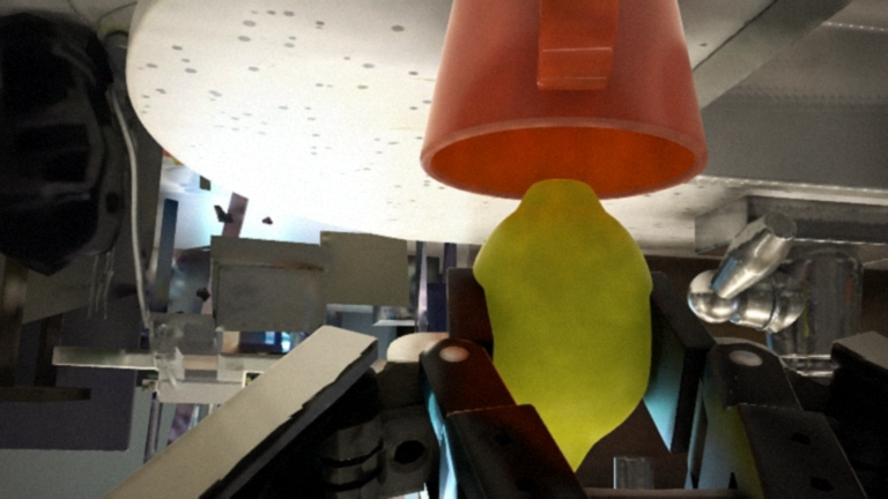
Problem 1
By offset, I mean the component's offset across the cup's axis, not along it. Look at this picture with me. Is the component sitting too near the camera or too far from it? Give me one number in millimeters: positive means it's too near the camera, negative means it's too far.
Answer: -7.6 mm
